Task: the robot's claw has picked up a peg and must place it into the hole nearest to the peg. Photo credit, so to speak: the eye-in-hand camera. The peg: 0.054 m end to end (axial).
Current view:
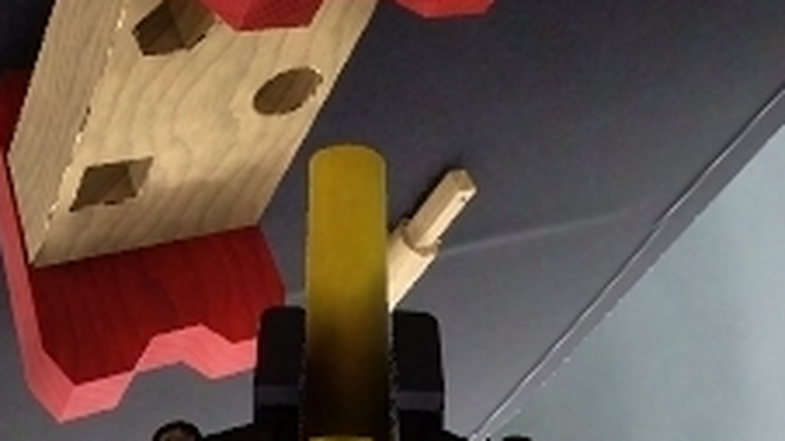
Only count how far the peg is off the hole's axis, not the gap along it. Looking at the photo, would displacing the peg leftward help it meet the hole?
Yes

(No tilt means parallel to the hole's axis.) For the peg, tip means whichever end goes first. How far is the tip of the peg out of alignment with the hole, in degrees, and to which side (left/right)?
24.5 degrees, right
